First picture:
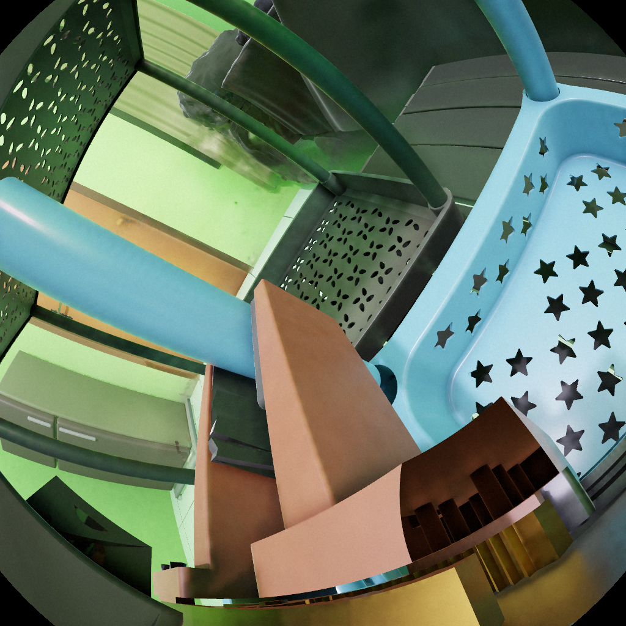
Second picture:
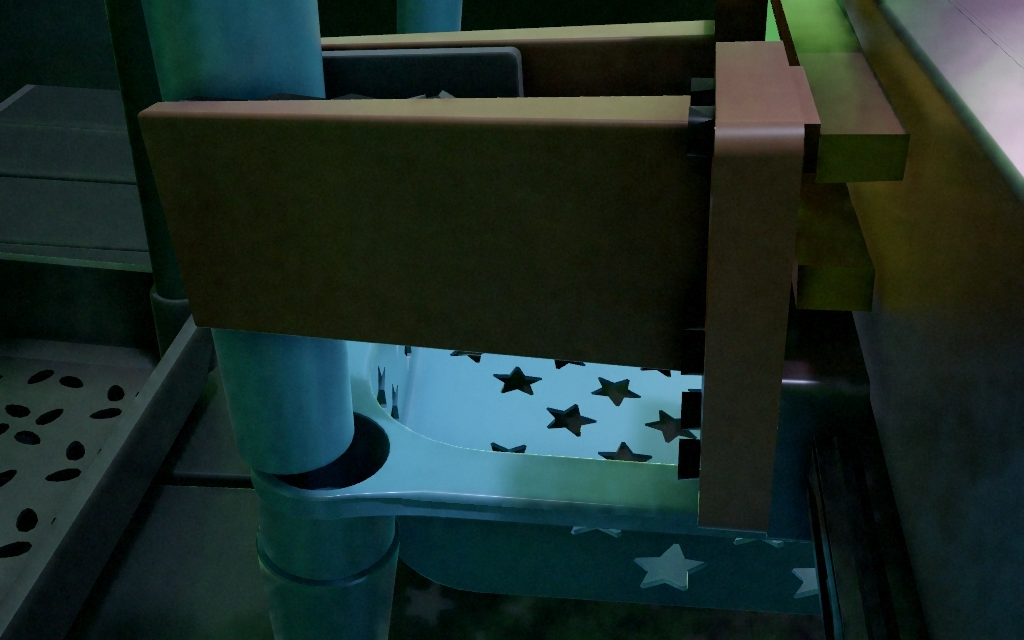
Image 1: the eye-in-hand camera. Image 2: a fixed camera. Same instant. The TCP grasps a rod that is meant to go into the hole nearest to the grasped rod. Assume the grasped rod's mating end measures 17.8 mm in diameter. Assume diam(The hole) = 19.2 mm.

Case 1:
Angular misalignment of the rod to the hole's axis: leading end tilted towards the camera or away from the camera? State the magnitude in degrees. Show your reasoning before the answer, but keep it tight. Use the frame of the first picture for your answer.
If it were straight, the rod would be seen about 38° from end-on
It's seen about 42° from end-on
Its back end leans 42 - 38 = 4° away from the camera, so its leading end points towards the camera
So: 4 degrees towards
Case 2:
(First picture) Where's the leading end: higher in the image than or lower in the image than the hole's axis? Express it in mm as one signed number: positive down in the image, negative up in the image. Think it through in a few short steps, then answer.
Leading end at (363, 385), hole at (375, 389)
Gap along the axis ≈ 1.8 mm
Pushed straight in, it lands at (366, 386)
Its miss has a component of 1.5 px up in the image
Scale that way ≈ 2.58 px/mm
Offset = 1.5 / 2.58 = 0.6 mm
So: -0.6
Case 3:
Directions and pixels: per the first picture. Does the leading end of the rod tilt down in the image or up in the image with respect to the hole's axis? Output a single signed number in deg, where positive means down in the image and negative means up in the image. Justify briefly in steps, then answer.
Leading end at (363, 385)
50 mm back along its center line: (250, 342)
If it were straight, that would be at (251, 353)
The difference has a component of 11.1 px up in the image
At about 3.6 px/mm, that's 11.1 / 3.6 = 3.1 mm
Its back end leans asin(3.1 / 50) = 4° that way, so its leading end points down in the image
So: 4
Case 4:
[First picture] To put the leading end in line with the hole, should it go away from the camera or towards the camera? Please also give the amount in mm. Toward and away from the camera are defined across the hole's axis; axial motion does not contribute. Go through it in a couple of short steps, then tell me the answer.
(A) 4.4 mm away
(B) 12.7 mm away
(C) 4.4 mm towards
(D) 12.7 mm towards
The first picture: leading end at (363, 385), hole at (375, 389)
The second picture: leading end at (297, 442), hole at (326, 446)
Let g be the gap along the axis, d the offset away from the first picture's camera, and s the offset downward in the first picture
s ≈ -0.6 mm
In the first picture it looks 4.6 mm out along the axis: 0.59 g + 0.81 d = 4.6
In the second picture it looks 0.9 mm out along the axis: 0.77 g - 0.18 d - 0.61 s = 0.9
Solving: g = 1.7 mm, d = 4.4 mm
So: C
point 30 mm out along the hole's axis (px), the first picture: (318, 375)
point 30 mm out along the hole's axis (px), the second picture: (321, 278)
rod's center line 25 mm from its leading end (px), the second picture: (275, 298)
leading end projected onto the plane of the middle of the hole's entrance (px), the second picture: (297, 451)
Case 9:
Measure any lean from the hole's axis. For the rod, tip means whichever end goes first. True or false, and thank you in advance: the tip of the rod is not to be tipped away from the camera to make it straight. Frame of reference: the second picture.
False
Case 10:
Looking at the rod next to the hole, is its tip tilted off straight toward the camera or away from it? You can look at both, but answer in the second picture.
Its tip is tilted off toward the camera.
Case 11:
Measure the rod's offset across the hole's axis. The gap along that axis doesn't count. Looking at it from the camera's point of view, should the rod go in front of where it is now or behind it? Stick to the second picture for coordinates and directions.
behind
